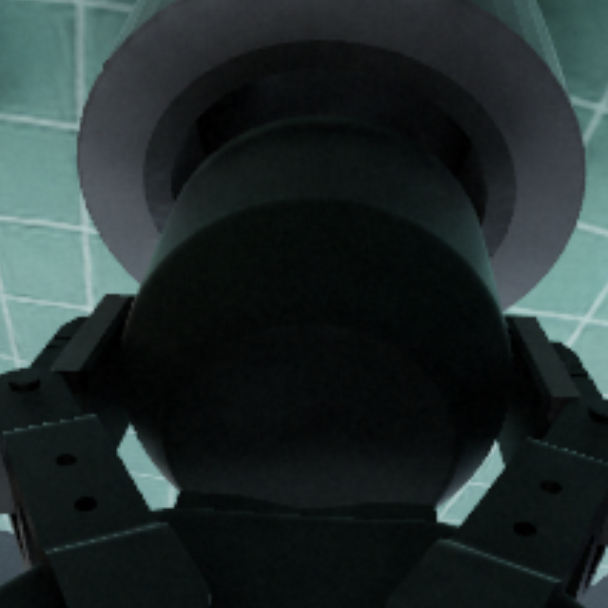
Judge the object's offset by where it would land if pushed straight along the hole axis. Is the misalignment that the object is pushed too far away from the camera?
Yes

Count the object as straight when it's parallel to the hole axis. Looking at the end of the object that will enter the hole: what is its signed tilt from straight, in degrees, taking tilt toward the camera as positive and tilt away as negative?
-23.7°

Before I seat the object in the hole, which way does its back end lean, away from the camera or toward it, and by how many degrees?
Toward the camera, by 23.7 degrees.

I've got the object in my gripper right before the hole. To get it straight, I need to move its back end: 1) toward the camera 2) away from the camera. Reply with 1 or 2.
2
